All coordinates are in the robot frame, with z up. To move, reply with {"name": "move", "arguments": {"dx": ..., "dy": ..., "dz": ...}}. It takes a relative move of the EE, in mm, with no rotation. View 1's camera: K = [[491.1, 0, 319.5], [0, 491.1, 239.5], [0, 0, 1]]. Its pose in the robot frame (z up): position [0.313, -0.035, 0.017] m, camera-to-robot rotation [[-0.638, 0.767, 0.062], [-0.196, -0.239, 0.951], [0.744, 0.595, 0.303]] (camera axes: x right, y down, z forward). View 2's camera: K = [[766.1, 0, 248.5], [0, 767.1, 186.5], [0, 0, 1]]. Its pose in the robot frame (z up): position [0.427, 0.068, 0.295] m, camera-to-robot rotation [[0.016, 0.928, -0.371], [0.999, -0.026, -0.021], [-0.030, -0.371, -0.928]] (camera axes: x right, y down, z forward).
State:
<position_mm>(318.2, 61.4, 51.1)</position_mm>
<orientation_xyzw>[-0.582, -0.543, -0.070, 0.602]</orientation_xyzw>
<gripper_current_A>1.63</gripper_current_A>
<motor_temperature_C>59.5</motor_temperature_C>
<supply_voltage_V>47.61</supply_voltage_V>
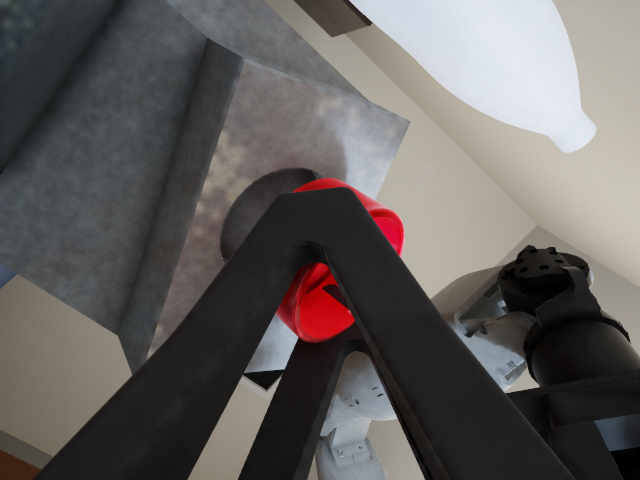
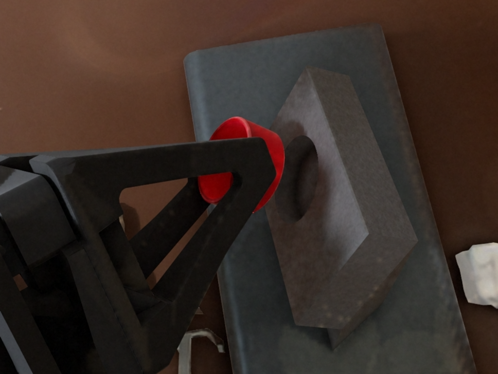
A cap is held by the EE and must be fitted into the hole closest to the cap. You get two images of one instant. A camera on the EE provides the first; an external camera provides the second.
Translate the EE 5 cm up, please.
{"name": "move", "arguments": {"dx": 0.0, "dy": 0.0, "dz": 50.0}}
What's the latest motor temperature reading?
59.5 C
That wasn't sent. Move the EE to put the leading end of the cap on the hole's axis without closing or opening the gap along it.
{"name": "move", "arguments": {"dx": 1.9, "dy": 2.0, "dz": 3.7}}
